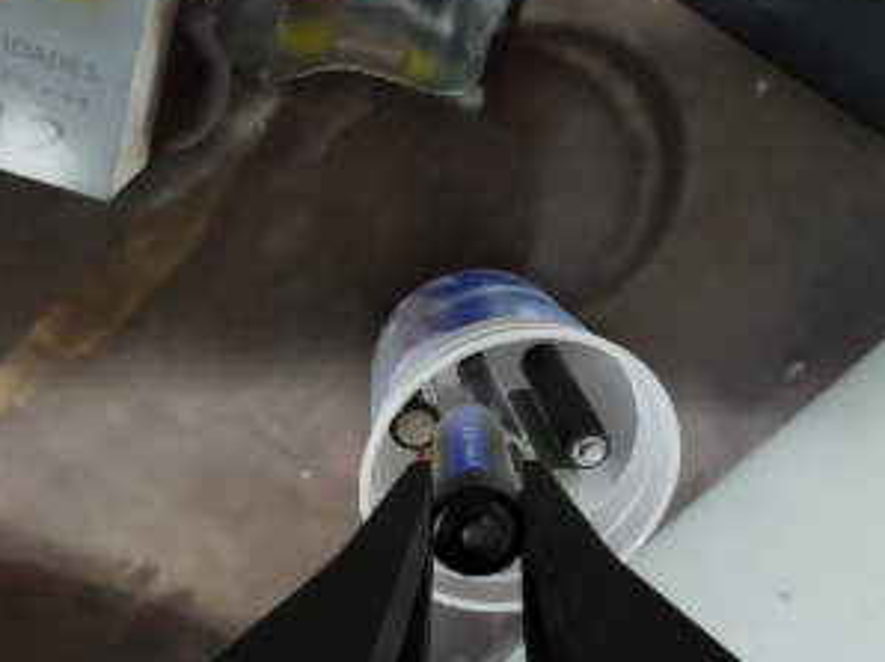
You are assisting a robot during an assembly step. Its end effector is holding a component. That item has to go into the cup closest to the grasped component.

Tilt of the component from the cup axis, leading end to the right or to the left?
right
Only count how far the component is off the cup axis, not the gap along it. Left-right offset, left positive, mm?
8.1 mm
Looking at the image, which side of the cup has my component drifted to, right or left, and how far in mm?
Left, 8.1 mm
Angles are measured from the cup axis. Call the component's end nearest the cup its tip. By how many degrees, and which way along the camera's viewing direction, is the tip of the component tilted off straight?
15° away from the camera
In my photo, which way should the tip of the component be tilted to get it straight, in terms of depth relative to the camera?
Toward the camera
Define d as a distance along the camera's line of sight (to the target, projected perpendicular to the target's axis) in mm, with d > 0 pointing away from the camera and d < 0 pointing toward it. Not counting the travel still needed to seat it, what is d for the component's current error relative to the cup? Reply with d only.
-31.4
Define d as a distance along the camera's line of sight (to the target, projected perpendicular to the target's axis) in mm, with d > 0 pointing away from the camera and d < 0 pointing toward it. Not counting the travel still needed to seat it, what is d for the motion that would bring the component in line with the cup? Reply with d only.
31.4
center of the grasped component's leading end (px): (469, 436)
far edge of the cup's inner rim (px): (569, 590)
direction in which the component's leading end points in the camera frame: [-0.08, -0.22, 0.97]
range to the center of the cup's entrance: 19.2 cm
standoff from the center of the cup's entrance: 0.0207 m
